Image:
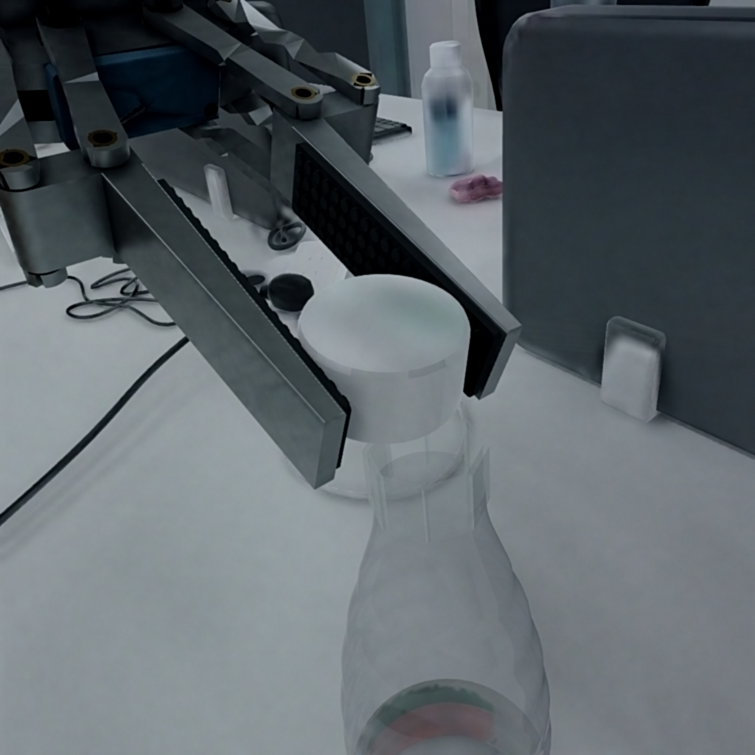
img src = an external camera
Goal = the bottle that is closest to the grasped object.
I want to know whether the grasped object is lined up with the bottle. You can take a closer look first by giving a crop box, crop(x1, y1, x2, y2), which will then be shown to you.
crop(200, 240, 530, 570)
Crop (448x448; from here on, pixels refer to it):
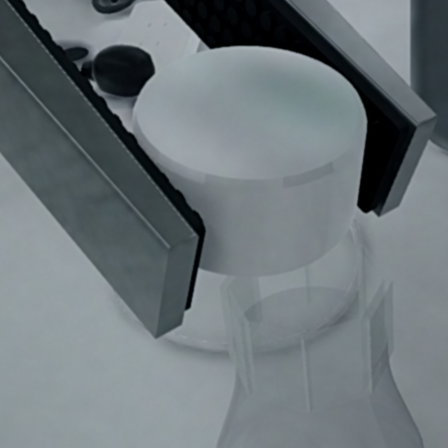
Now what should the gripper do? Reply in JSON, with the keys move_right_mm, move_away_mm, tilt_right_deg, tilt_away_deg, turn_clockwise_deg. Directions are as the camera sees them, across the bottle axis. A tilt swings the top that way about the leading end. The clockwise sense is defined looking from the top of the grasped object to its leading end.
{"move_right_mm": 8.0, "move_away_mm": -0.1, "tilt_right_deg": -7, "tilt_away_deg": 8, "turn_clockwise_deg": 0}
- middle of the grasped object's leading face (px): [246, 204]
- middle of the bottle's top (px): [305, 281]
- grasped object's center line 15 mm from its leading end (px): [249, 126]
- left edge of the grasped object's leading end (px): [139, 205]
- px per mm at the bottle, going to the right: 6.2
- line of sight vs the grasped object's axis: 48°
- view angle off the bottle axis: 52°
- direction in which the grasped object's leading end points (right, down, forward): [-0.02, 0.76, 0.65]
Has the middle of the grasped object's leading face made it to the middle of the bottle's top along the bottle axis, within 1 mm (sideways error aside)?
no
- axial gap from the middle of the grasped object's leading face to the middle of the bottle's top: 15.9 mm
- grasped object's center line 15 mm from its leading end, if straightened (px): [237, 119]
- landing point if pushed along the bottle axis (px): [256, 285]
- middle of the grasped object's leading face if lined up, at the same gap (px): [298, 200]
